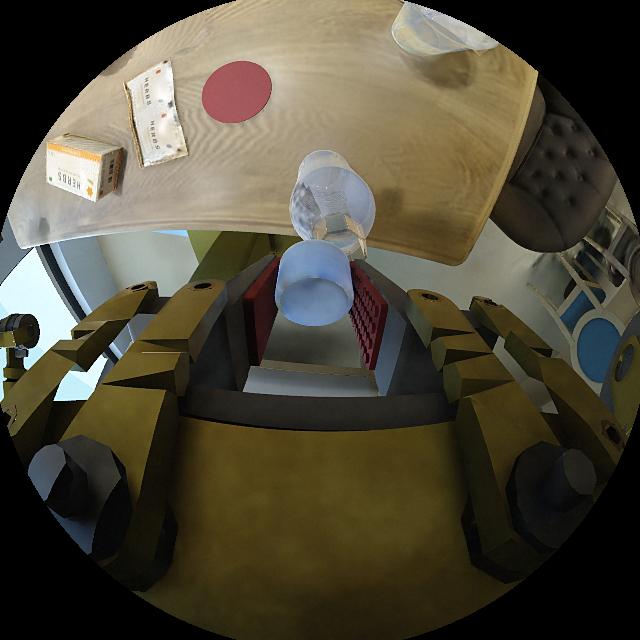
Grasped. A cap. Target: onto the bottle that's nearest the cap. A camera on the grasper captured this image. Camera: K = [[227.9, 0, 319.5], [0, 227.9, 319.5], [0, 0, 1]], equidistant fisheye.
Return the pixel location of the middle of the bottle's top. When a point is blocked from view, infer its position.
(341, 252)
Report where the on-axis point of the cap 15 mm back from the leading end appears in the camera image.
(314, 290)
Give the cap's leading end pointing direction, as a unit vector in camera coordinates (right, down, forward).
[-0.01, -0.77, 0.64]
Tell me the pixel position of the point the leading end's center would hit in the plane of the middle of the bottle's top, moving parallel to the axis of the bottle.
(314, 256)
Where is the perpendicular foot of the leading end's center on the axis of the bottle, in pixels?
(344, 264)
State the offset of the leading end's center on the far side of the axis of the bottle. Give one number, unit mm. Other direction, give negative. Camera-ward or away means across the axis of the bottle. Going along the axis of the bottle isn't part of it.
0.8
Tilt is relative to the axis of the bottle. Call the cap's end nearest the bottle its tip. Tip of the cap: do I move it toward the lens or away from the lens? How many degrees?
Away from the lens, 3°
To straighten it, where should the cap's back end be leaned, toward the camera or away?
It should be leaned toward the camera.
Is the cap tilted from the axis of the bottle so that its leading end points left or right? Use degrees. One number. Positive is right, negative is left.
1
